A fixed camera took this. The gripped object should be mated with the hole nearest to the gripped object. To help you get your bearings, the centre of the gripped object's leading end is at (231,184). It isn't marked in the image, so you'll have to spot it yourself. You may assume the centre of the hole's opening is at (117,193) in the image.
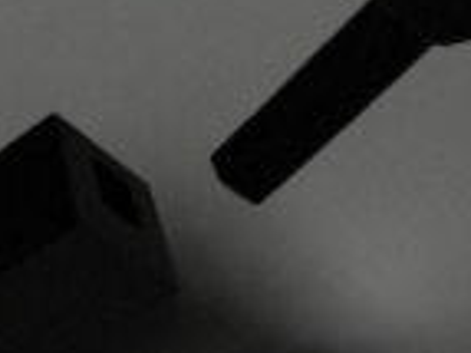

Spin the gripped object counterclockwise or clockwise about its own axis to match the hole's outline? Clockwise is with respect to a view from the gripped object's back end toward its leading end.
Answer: Counterclockwise
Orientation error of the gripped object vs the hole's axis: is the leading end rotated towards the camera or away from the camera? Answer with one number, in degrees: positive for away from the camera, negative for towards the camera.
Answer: 0
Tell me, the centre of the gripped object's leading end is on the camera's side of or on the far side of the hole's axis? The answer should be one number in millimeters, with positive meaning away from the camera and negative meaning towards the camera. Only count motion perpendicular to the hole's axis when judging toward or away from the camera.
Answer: +3.2
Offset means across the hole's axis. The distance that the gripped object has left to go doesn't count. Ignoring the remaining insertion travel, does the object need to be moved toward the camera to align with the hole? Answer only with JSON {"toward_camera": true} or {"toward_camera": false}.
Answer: {"toward_camera": true}
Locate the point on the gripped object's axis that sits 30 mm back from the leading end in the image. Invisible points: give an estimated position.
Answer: (362,58)
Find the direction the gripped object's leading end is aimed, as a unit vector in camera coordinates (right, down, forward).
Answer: [-0.66, 0.70, 0.27]
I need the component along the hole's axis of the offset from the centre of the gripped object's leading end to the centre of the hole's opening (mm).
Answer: 16.8 mm
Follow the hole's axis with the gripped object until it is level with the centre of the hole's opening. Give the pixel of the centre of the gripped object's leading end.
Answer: (151,235)
